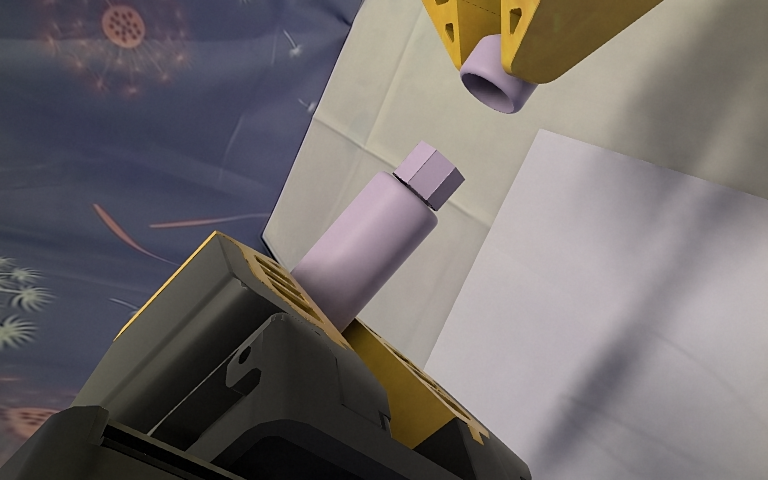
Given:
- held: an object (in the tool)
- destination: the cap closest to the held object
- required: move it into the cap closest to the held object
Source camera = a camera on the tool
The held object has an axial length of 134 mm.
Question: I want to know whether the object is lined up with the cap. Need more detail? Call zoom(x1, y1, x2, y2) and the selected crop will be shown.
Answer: zoom(230, 0, 590, 360)
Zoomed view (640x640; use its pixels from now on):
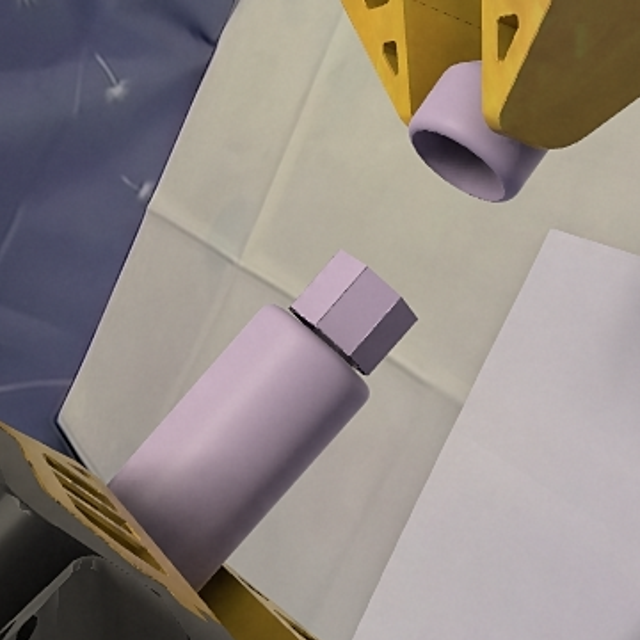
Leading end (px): (376, 285)
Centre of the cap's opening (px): (457, 166)
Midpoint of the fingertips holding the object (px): (120, 542)
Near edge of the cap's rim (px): (469, 149)
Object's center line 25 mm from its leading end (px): (268, 408)
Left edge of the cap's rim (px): (412, 134)
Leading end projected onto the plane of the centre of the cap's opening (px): (476, 144)
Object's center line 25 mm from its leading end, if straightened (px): (282, 419)
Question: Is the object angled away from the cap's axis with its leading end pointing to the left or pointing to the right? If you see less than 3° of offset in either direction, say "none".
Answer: Right
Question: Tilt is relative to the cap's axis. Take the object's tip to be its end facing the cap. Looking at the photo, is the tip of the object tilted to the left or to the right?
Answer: To the right.
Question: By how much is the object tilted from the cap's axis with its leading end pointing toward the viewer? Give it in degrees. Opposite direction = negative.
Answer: 1
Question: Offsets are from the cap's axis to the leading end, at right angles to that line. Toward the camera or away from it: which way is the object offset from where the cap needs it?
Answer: Toward
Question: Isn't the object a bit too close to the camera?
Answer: Yes
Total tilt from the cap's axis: 6°
